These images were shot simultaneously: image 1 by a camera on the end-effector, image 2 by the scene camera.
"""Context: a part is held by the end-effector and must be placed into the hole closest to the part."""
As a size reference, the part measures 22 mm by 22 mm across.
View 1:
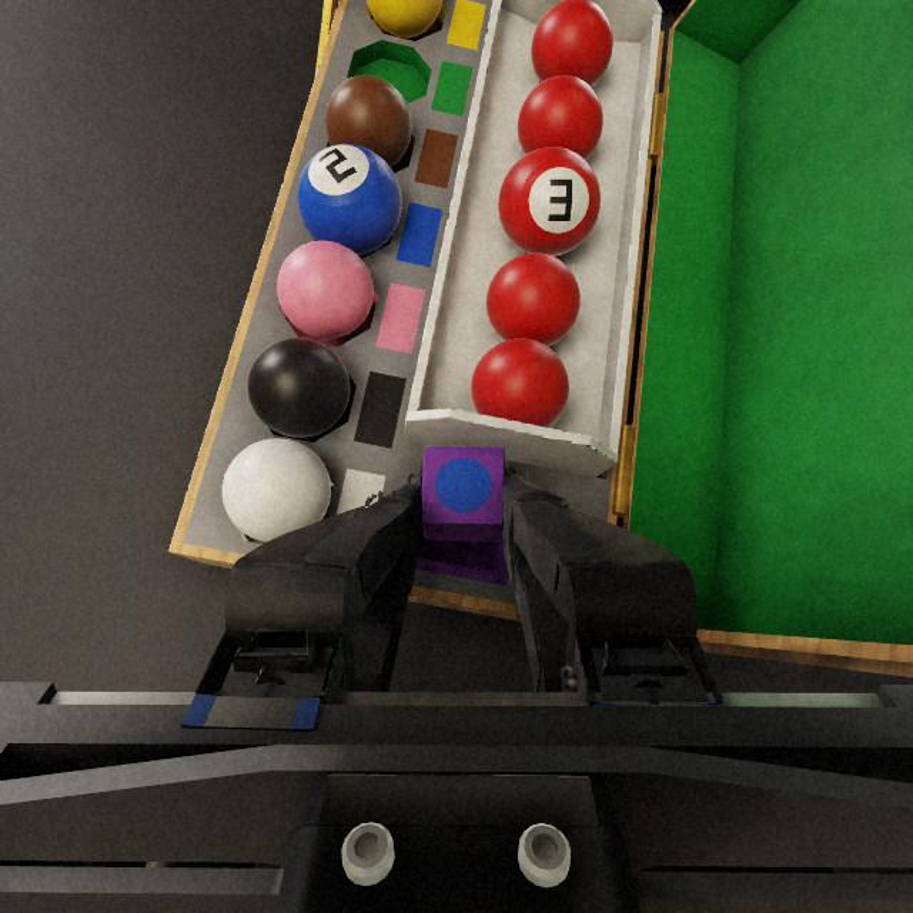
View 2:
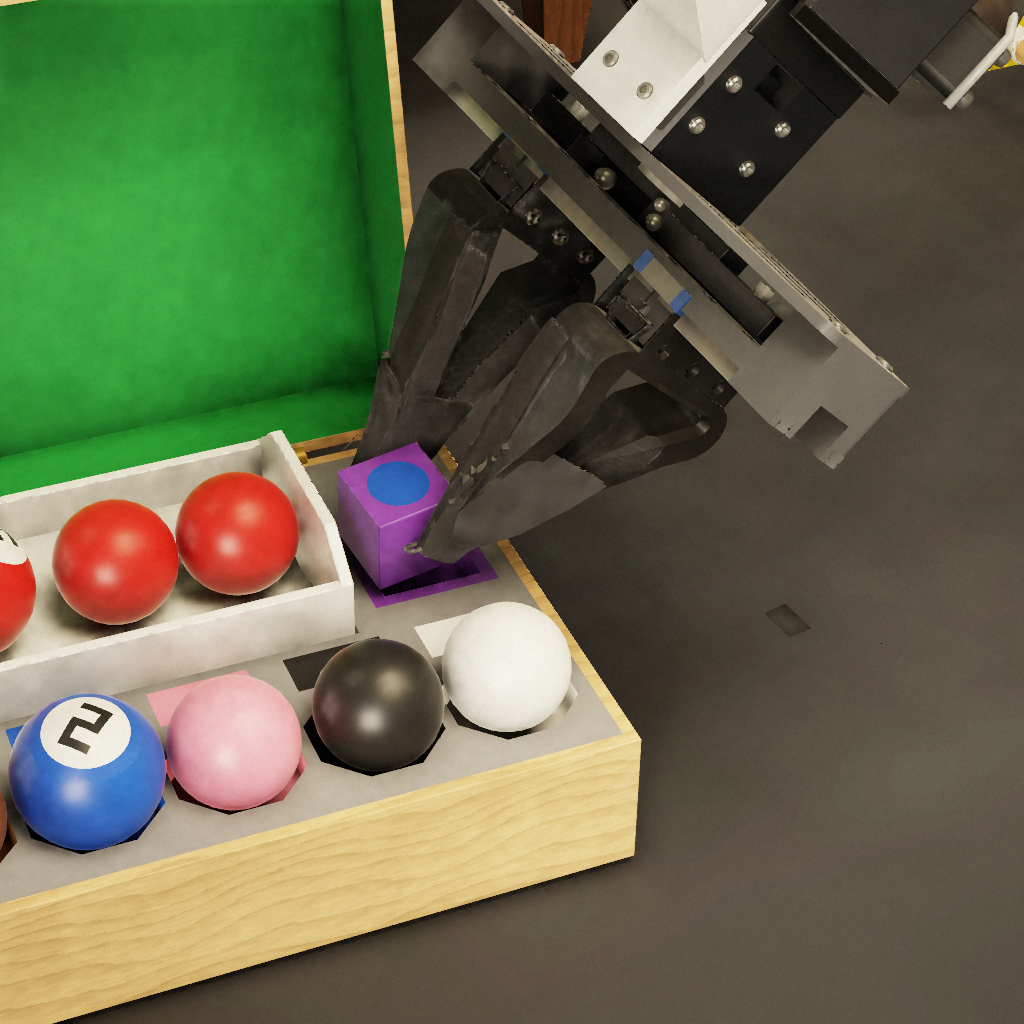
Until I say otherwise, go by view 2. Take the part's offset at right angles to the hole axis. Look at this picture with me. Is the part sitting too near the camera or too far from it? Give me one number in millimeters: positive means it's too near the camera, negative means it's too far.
+2.7 mm
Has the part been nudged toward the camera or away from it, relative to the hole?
Toward it
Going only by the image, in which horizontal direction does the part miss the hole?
Leftward
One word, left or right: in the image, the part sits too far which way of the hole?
left
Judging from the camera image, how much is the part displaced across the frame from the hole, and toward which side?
4.1 mm toward the left
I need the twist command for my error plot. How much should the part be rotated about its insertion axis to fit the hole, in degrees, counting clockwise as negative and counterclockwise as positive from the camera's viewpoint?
-9.0°
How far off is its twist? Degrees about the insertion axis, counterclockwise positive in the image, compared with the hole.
+9.0
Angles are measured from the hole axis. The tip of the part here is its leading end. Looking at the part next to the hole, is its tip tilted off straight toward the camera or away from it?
Its tip is tilted off away from the camera.
